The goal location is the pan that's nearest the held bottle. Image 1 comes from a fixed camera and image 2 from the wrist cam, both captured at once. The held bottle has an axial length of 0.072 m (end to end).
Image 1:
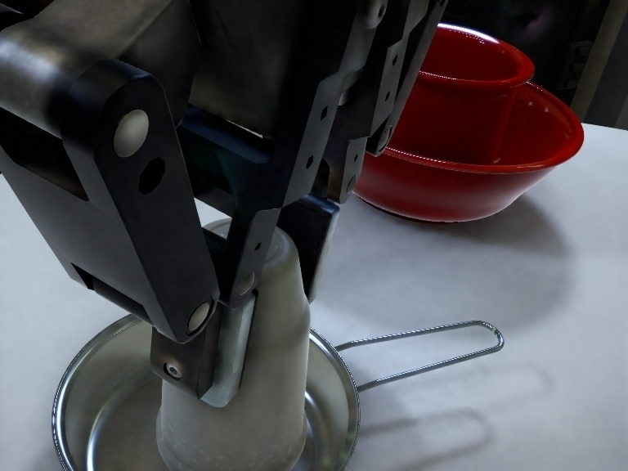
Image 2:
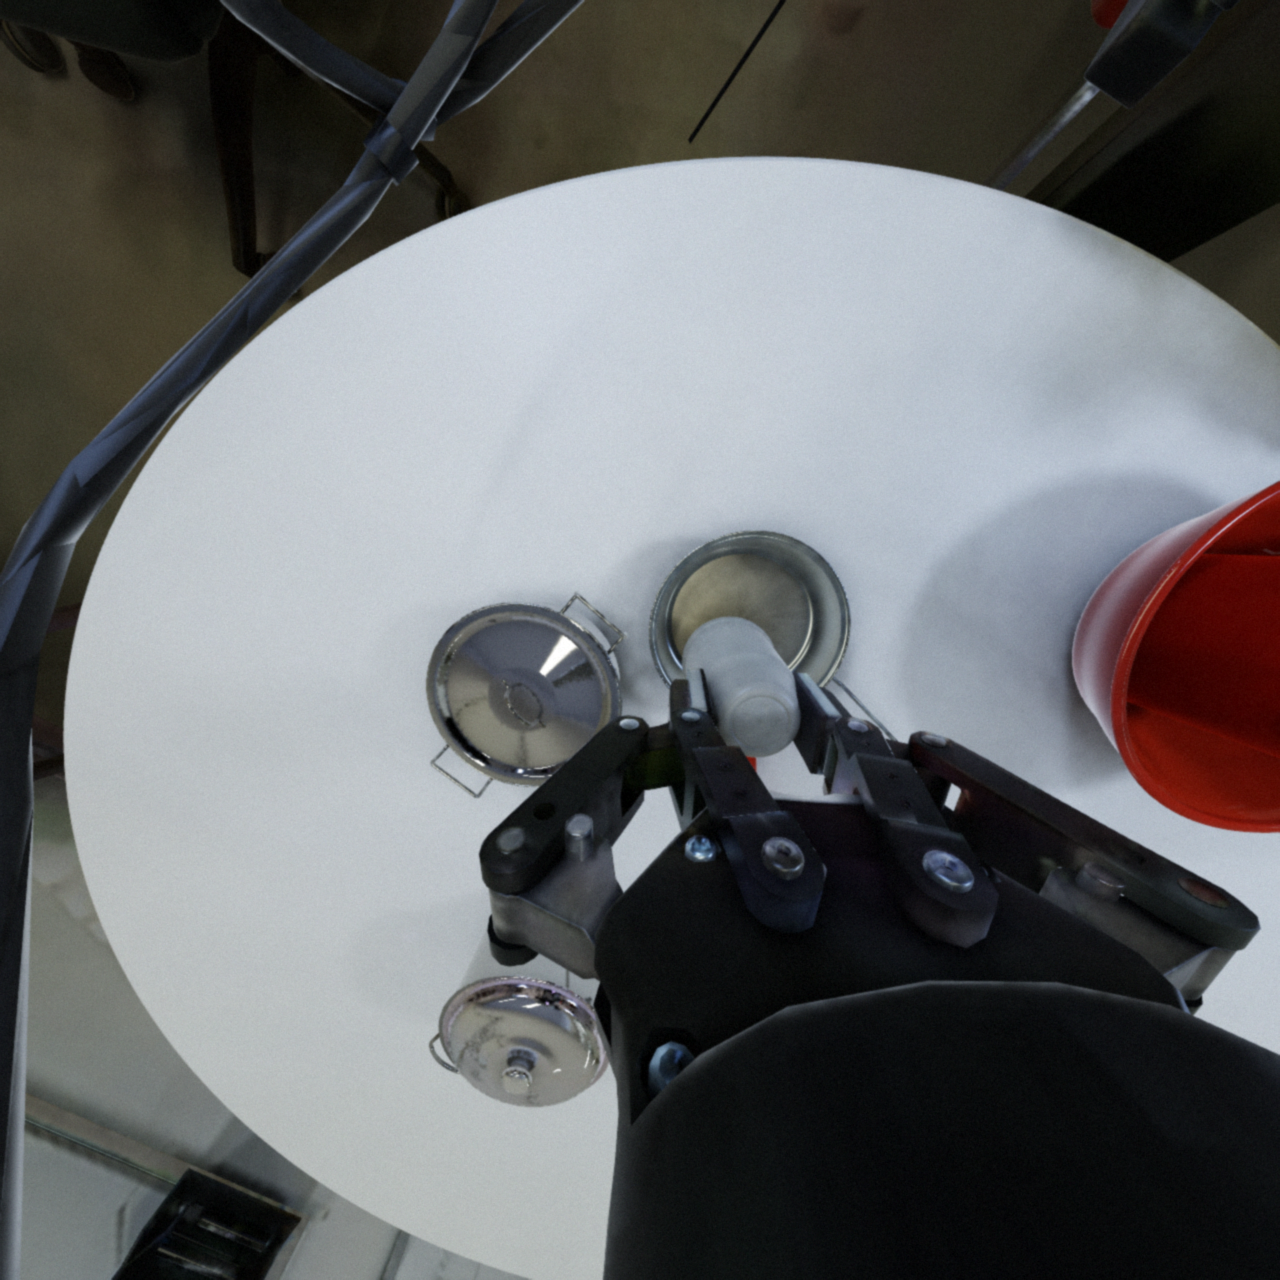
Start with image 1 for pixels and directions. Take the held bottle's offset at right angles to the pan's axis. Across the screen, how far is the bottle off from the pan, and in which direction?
7.0 mm to the right

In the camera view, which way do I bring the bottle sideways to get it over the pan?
To the left

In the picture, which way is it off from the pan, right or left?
right

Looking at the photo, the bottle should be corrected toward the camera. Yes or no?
No

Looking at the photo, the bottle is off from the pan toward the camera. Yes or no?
Yes
